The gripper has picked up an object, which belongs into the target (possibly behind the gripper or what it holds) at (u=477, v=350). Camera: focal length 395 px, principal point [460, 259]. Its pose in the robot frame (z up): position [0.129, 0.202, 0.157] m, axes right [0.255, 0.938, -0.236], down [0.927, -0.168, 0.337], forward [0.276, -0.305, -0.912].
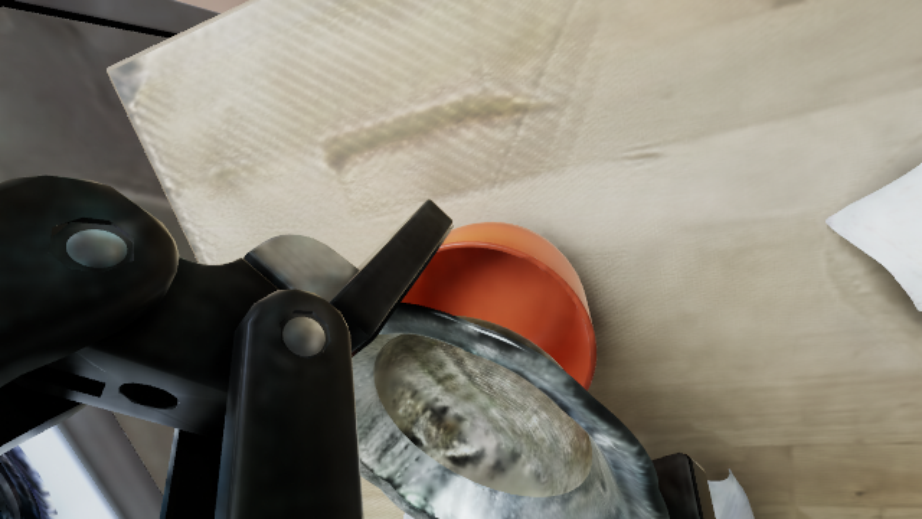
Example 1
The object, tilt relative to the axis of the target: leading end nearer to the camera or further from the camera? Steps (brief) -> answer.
If it were straight, the object would be seen about 37° from end-on
It's seen about 52° from end-on
Its back end leans 52 - 37 = 15° further from the camera, so its leading end points nearer to the camera
Answer: Nearer
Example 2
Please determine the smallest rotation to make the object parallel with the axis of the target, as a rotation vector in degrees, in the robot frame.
[-14, -9, 0]
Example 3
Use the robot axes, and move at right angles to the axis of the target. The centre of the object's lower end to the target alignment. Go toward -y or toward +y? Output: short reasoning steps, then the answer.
Move to the right ≈ -6.8 mm, along [0.48, 0.88, 0.00]
Move further from the camera ≈ 3.2 mm, along [0.88, -0.48, 0.00]
y: -6.8 × 0.88 + 3.2 × -0.48 = -7.5 mm
Answer: -y
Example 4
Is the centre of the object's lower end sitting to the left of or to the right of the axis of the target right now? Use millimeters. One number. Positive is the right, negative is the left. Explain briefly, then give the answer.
Leading end at [493, 374], target at [477, 350]
Gap along the axis ≈ 13.5 mm
Pushed straight in, it lands at [499, 349]
Its miss has a component of 21.0 px to the right
Scale that way ≈ 3.09 px/mm
Offset = 21.0 / 3.09 = 6.8 mm
Answer: 6.8
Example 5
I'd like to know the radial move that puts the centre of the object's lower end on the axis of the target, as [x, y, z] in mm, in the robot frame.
[-0.5, -7.5, 0.0]
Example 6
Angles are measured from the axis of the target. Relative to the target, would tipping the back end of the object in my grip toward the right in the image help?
Yes
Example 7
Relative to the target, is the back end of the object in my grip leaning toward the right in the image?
No
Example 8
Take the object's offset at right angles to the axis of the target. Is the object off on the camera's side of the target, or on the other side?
the camera's side
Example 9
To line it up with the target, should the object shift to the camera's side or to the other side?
the other side
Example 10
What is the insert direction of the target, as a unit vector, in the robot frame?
[0.00, 0.00, -1.00]
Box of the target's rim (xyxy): [377, 248, 590, 435]
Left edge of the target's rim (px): [378, 315]
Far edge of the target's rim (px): [453, 428]
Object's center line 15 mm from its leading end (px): [473, 415]
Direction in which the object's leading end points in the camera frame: [0.41, -0.51, 0.75]
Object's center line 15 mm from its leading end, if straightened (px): [483, 409]
